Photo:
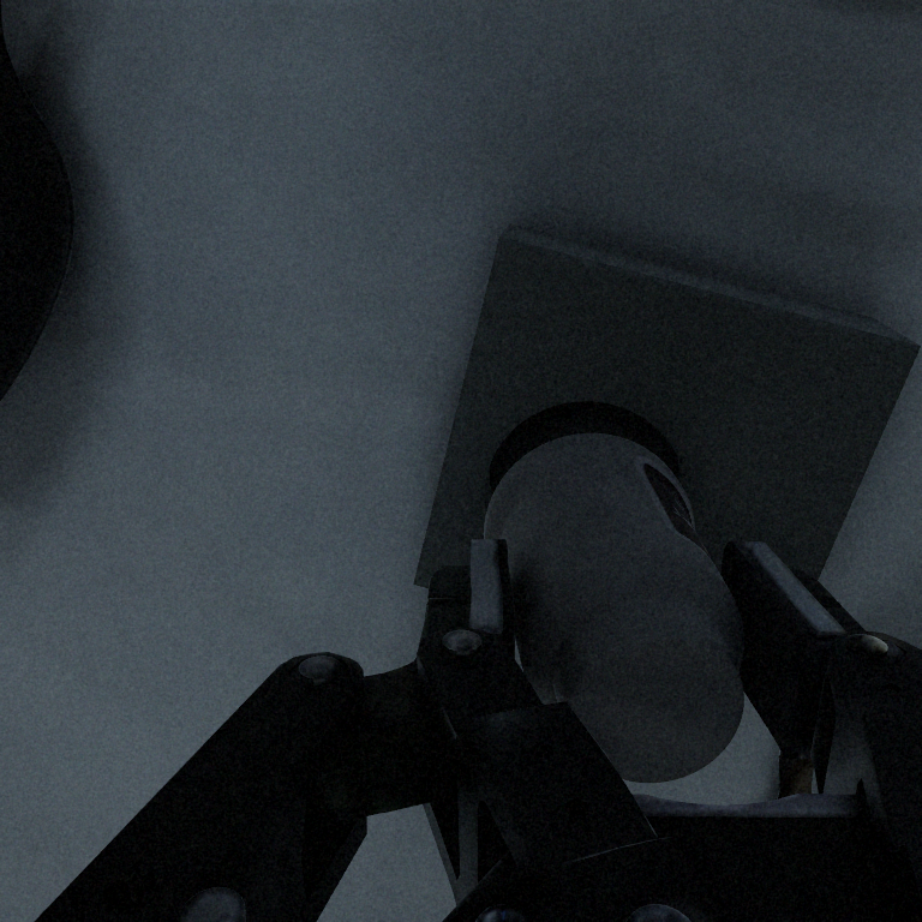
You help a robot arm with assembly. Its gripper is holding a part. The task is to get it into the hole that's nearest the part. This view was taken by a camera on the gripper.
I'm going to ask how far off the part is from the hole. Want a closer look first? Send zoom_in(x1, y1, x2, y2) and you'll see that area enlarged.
zoom_in(300, 240, 850, 790)
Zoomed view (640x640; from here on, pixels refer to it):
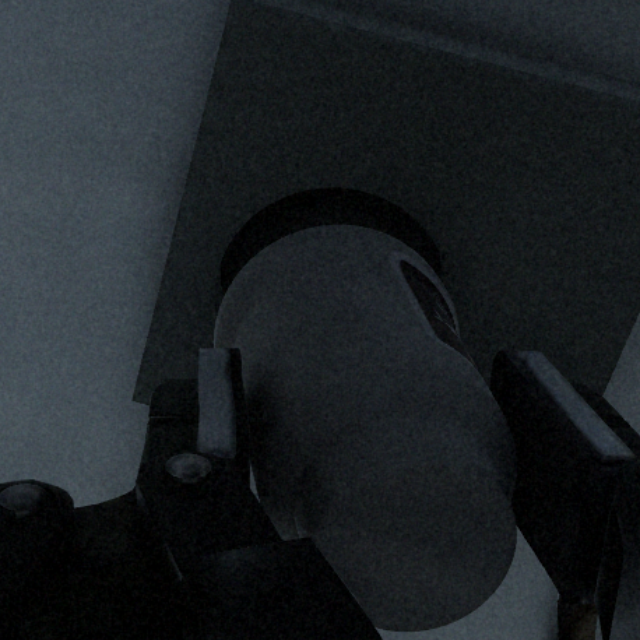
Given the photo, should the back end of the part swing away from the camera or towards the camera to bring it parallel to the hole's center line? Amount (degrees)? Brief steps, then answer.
Leading end at (331, 337)
50 mm back along its center line: (378, 466)
If it were straight, that would be at (335, 478)
The difference has a component of 9.9 px towards the camera
At about 5.96 px/mm, that's 9.9 / 5.96 = 1.7 mm
Its back end leans asin(1.7 / 50) = 2° that way, so its leading end points away from the camera
Answer: away, 2°
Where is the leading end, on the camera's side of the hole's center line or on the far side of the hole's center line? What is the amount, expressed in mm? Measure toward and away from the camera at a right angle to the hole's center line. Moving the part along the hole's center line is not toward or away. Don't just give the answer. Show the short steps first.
Leading end at (331, 337), hole at (329, 299)
Gap along the axis ≈ 13.0 mm
Pushed straight in, it lands at (331, 311)
Its miss has a component of 11.3 px away from the camera
Scale that way ≈ 4.55 px/mm
Offset = 11.3 / 4.55 = 2.5 mm
Answer: far side, 2.5 mm
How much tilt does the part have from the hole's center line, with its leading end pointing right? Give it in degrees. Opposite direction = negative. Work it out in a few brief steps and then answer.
Leading end at (331, 337)
50 mm back along its center line: (378, 466)
If it were straight, that would be at (335, 478)
The difference has a component of 43.8 px right
At about 6.94 px/mm, that's 43.8 / 6.94 = 6.3 mm
Its back end leans asin(6.3 / 50) = 7° that way, so its leading end points left
Answer: -7
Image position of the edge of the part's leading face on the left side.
(212, 344)
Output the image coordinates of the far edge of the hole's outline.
(332, 404)
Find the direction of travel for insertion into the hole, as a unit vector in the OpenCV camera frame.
[0.12, -0.34, 0.93]
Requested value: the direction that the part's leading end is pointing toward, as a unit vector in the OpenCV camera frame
[0.00, -0.30, 0.95]
